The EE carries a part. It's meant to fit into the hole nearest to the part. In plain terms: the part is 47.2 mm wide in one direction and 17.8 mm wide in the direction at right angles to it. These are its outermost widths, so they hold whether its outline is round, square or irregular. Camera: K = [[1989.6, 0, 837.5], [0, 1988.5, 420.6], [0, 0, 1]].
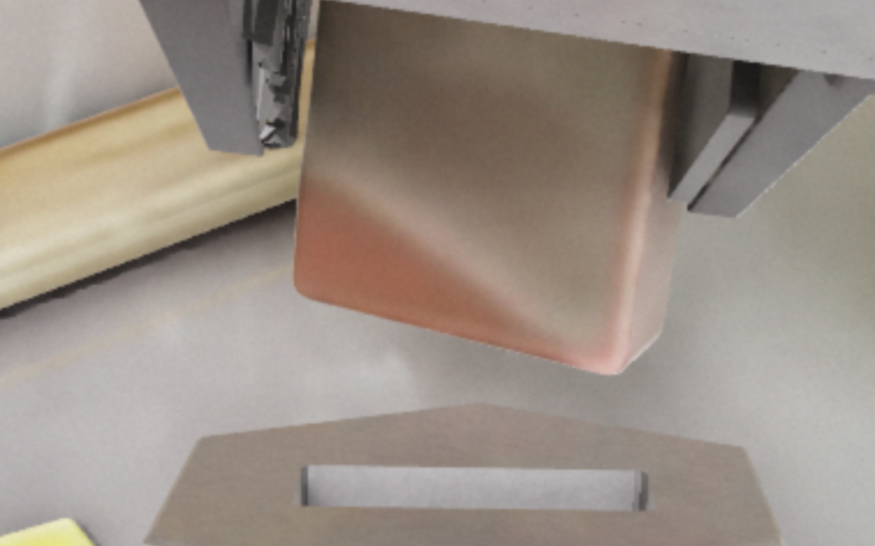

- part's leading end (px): (475, 321)
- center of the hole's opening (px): (476, 487)
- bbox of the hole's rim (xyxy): [288, 465, 656, 510]
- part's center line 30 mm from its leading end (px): (501, 103)
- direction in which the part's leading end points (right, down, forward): [-0.18, 0.91, 0.38]
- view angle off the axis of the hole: 73°
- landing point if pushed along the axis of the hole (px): (472, 488)
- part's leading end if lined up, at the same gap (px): (479, 320)
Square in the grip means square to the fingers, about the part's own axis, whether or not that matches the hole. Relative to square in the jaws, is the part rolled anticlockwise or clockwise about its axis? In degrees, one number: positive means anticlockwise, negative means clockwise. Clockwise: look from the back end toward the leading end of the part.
-23
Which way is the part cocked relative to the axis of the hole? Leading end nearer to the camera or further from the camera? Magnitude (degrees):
further, 9°
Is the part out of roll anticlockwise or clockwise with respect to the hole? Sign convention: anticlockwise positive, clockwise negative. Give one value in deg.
-22
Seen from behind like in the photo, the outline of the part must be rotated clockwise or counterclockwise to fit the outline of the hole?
counterclockwise
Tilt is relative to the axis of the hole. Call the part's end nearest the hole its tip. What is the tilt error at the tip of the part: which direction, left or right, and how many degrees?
Left, 5°
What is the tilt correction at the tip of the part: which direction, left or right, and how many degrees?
Right, 5°
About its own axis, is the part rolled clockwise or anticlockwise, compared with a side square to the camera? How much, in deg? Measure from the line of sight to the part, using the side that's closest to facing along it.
clockwise, 21°
